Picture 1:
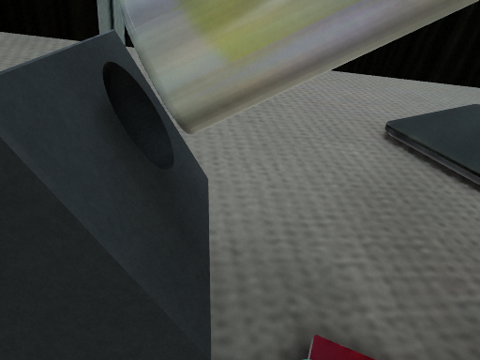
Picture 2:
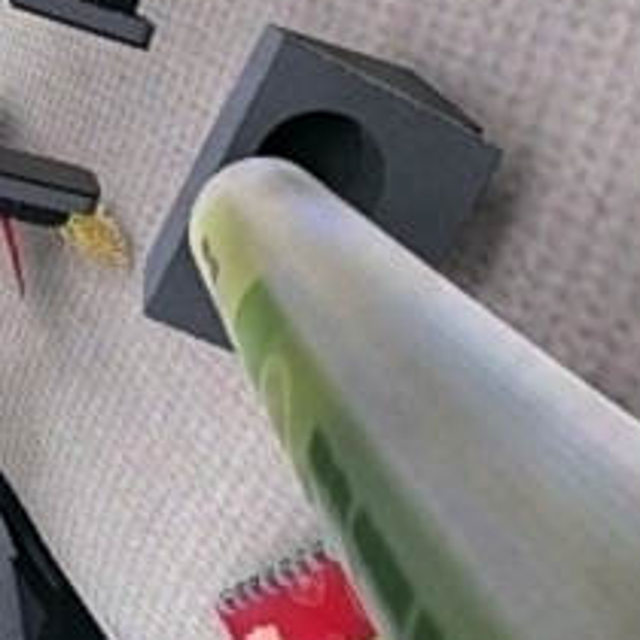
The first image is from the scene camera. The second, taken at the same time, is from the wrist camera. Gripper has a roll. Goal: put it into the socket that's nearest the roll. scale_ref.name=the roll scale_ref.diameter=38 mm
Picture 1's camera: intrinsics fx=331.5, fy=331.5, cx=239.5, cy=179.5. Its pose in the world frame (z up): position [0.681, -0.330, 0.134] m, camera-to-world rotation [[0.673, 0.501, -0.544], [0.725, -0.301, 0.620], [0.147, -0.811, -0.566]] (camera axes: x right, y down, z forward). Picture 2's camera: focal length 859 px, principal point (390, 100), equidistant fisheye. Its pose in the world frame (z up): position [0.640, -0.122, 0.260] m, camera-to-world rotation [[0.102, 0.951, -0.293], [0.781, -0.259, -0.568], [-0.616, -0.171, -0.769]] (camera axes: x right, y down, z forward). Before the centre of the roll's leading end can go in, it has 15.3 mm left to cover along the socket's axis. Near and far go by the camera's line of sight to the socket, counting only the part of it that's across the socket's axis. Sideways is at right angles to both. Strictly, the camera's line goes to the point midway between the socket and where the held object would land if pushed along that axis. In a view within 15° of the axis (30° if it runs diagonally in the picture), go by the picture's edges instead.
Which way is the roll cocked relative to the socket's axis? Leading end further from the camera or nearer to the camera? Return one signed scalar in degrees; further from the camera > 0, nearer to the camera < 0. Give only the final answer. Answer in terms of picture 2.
0.8

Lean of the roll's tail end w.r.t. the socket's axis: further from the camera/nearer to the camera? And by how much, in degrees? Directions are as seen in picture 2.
Nearer, 0.8 degrees

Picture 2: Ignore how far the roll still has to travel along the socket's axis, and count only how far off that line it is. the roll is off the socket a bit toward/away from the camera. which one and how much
away, 0.6 mm

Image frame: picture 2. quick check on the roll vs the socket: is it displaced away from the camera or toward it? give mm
away from the camera, 0.6 mm

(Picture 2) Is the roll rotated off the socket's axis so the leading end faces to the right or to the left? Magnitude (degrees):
Left, 6.4 degrees

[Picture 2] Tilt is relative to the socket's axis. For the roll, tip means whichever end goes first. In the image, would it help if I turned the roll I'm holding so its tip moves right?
Yes
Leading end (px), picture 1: (155, 72)
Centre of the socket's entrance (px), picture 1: (142, 117)
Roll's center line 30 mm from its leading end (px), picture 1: (258, 23)
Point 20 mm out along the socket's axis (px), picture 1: (195, 89)
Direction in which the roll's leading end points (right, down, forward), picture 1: [-0.91, 0.42, 0.03]
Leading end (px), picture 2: (259, 226)
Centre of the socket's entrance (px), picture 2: (318, 177)
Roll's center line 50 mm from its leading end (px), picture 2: (307, 287)
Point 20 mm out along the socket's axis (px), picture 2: (331, 197)
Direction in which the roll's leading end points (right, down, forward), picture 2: [-0.34, -0.11, 0.93]
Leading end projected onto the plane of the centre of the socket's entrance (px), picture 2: (254, 209)
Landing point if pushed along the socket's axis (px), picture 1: (107, 98)

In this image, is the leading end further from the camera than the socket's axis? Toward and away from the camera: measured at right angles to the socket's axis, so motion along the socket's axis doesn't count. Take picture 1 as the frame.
No

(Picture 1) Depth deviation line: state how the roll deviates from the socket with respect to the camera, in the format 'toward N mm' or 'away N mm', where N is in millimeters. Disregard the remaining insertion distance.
toward 17.9 mm
